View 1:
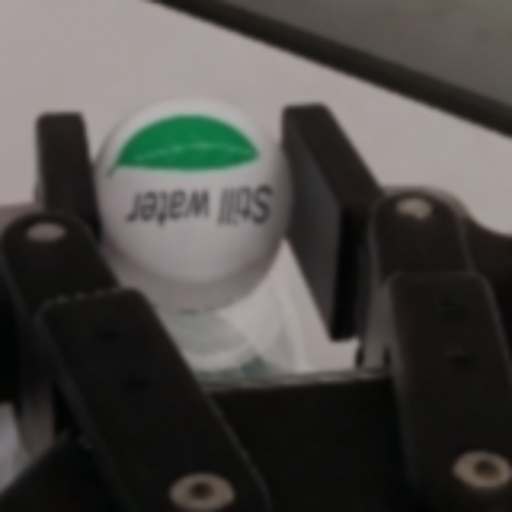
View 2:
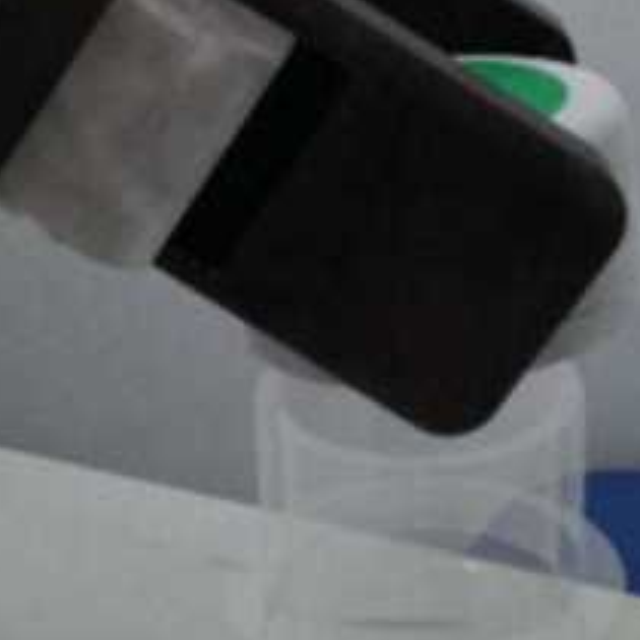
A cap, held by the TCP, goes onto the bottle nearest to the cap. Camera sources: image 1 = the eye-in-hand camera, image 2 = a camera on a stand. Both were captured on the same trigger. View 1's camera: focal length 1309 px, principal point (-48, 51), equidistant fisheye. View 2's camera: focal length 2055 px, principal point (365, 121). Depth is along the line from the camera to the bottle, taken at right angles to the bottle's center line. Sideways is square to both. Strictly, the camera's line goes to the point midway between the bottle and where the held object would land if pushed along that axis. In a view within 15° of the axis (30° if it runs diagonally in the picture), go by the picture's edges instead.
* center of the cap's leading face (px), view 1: (183, 221)
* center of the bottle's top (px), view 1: (217, 243)
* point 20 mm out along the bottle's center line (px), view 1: (238, 186)
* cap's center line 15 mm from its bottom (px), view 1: (193, 186)
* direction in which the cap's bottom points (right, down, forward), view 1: [0.06, 0.48, 0.88]
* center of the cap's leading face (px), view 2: (443, 303)
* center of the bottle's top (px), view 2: (419, 386)
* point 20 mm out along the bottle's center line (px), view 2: (415, 143)
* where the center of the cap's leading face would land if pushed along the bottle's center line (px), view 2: (444, 350)
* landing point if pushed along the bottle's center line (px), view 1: (179, 233)
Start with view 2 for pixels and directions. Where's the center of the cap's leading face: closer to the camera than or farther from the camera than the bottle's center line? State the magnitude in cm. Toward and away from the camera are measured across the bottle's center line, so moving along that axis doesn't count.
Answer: farther, 0.6 cm
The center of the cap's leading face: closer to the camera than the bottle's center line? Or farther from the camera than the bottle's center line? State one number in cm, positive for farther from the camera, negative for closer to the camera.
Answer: +0.6
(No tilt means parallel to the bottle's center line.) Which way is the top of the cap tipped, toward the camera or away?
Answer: away
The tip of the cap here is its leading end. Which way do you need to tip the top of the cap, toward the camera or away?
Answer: toward
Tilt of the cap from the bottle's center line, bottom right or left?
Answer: right
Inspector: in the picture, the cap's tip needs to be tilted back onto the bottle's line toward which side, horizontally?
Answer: Left
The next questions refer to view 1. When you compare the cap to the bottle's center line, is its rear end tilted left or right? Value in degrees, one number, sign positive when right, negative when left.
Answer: 0
